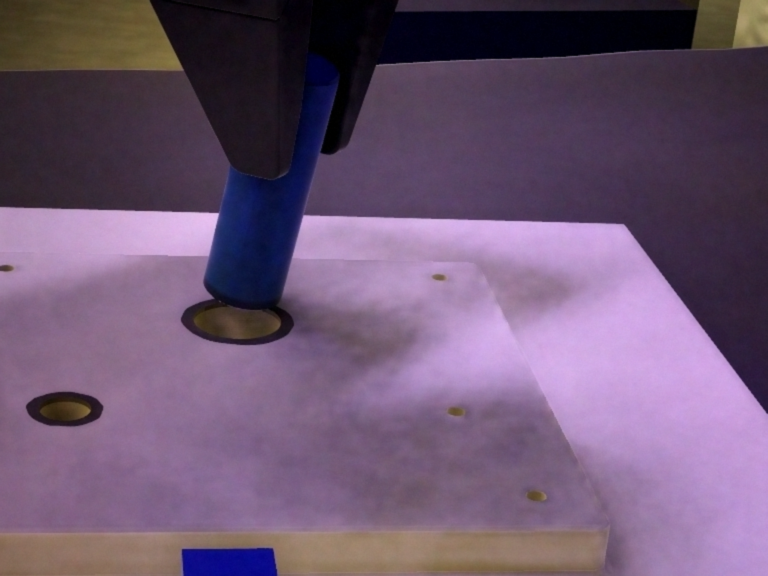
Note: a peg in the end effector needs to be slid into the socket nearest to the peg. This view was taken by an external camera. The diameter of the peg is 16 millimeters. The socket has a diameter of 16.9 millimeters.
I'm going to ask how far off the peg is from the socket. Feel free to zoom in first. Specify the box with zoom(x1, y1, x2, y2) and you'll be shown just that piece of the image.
zoom(90, 110, 350, 370)
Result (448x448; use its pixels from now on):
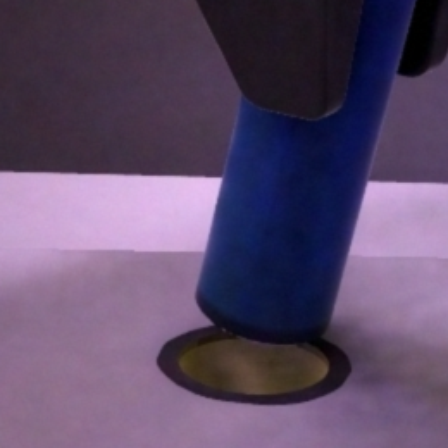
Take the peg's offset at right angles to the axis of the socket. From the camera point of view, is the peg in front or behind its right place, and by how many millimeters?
Behind, 8 mm
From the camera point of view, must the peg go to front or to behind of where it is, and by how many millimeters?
To front, 8 mm
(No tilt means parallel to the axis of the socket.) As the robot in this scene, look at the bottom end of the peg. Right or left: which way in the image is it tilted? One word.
left
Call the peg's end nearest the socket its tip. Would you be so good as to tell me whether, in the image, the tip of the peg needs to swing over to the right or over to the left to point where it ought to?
It needs to swing 9.3° over to the right.
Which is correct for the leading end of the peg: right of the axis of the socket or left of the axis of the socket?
Right
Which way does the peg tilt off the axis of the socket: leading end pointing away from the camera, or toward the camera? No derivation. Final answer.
Away
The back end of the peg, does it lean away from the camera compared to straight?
No
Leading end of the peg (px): [262, 310]
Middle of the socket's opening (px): [254, 362]
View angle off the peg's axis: 59.7°
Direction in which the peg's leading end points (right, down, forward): [-0.25, 0.84, 0.48]
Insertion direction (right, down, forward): [-0.08, 0.92, 0.39]
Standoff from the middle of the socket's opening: 3 mm
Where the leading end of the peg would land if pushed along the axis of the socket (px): [261, 333]
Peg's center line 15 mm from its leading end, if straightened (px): [268, 189]
